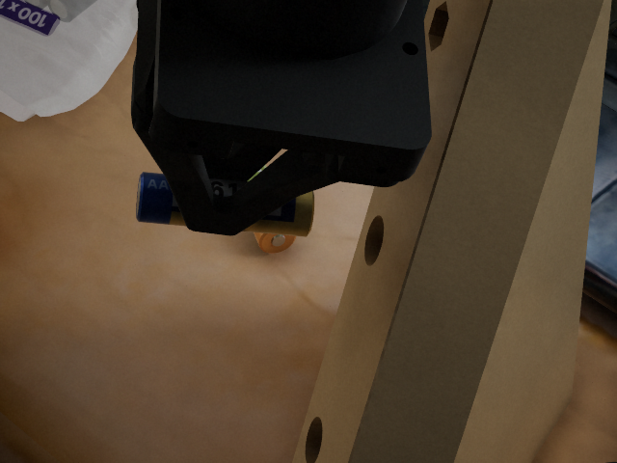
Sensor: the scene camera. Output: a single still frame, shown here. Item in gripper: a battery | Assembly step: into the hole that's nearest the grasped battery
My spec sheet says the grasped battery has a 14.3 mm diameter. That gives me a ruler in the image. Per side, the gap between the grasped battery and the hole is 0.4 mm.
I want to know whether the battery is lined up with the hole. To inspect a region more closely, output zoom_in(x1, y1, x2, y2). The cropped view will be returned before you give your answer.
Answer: zoom_in(130, 40, 450, 360)
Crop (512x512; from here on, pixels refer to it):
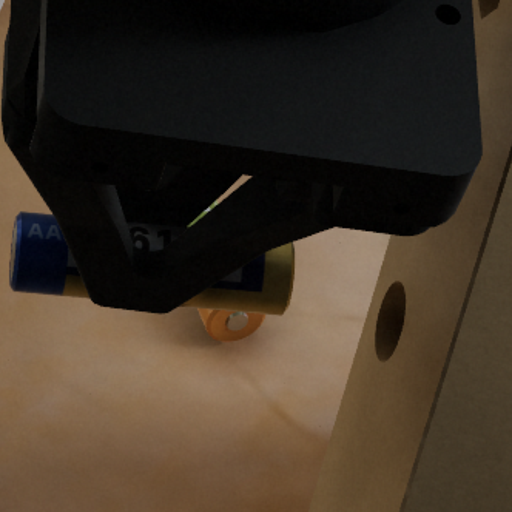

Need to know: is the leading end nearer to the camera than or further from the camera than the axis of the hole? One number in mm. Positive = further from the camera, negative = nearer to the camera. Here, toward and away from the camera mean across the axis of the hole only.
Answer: 1.0

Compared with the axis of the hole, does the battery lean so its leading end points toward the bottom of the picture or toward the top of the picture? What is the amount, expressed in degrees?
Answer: Up, 6°

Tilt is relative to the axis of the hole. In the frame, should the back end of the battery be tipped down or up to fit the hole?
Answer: up

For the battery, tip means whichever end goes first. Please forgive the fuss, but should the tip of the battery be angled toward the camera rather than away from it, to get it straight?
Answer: No

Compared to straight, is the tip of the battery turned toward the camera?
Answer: Yes

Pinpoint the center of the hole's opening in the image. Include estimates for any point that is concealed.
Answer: (390, 321)

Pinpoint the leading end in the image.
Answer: (291, 276)

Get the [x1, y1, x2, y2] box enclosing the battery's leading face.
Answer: [284, 237, 298, 316]

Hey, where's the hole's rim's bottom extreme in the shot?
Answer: (381, 362)

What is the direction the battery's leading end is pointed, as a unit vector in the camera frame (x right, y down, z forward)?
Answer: [0.98, 0.09, 0.16]

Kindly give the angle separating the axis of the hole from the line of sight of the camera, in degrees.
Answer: 71°

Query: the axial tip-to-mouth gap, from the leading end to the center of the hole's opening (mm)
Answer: 19.9 mm

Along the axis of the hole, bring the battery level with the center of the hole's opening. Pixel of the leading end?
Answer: (393, 297)
